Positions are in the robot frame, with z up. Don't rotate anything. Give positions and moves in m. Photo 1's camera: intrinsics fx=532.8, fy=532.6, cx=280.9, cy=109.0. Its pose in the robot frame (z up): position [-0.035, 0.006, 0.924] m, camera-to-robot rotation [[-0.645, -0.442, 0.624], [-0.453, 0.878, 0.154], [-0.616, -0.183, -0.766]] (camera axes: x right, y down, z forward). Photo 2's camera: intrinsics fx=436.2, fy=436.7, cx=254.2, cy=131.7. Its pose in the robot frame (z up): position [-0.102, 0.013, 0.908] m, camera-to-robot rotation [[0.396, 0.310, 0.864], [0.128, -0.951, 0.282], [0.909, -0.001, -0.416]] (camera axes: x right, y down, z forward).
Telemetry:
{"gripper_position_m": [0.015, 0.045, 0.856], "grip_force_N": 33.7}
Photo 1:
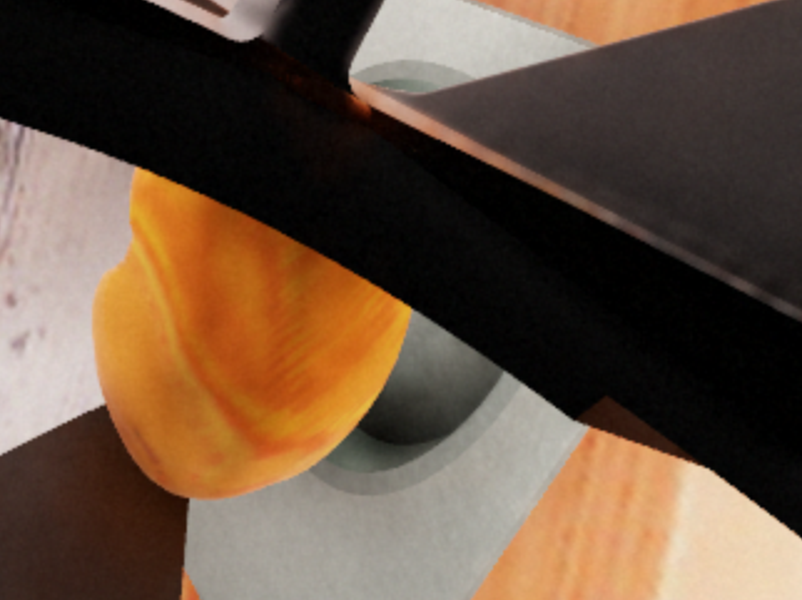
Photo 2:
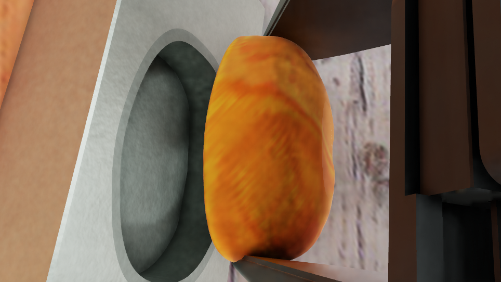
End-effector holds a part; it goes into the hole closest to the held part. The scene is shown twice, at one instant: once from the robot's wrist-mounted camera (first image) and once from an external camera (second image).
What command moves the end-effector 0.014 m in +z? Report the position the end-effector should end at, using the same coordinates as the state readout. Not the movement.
[0.015, 0.045, 0.870]
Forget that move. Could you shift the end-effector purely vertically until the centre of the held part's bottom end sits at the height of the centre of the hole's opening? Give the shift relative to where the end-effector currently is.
[0.000, 0.000, -0.016]
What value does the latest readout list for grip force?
33.7 N
